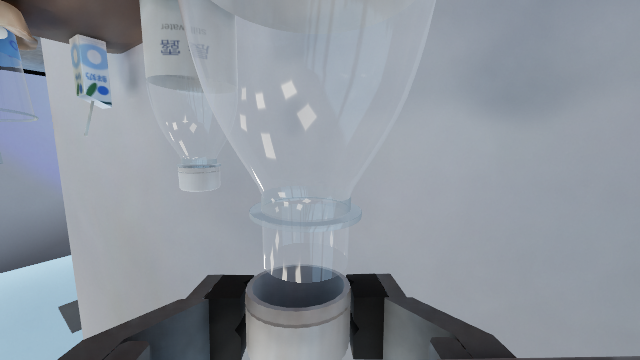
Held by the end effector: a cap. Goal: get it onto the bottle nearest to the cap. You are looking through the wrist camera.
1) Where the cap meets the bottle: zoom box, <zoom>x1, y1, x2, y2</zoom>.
<zoom>190, 140, 410, 360</zoom>
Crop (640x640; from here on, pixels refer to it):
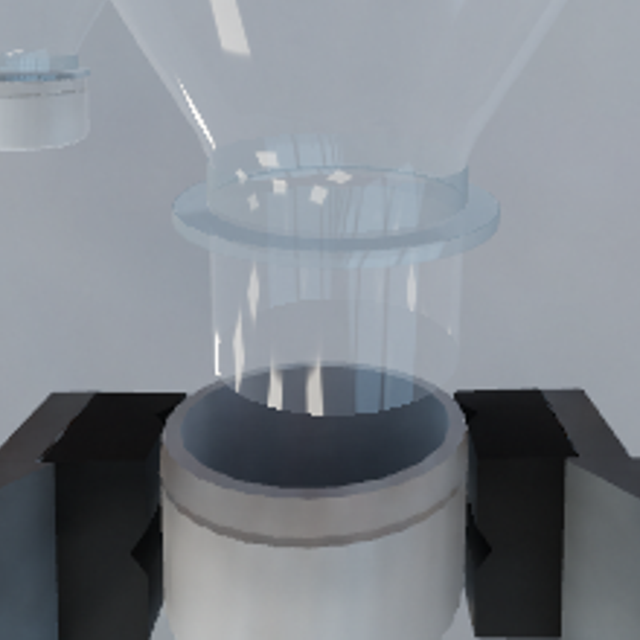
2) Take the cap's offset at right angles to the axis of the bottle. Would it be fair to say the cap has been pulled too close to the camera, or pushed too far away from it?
pulled
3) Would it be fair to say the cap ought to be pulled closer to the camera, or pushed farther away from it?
pushed
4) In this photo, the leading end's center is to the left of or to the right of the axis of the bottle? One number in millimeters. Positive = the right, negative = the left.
-2.0
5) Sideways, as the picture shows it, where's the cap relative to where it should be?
Too far left
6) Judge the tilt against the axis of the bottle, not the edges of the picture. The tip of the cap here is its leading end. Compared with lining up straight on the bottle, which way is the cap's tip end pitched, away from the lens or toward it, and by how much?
Away from the lens, 7°
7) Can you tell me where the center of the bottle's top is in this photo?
[338, 216]
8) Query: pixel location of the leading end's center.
[317, 416]
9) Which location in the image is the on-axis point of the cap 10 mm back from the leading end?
[316, 510]
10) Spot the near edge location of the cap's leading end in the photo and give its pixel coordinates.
[313, 500]
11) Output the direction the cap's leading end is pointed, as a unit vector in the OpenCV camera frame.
[0.01, -1.00, -0.03]
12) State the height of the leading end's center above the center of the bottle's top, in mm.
20.5 mm
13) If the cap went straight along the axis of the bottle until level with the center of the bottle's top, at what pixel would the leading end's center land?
[318, 226]
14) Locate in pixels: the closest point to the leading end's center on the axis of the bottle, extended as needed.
[336, 399]
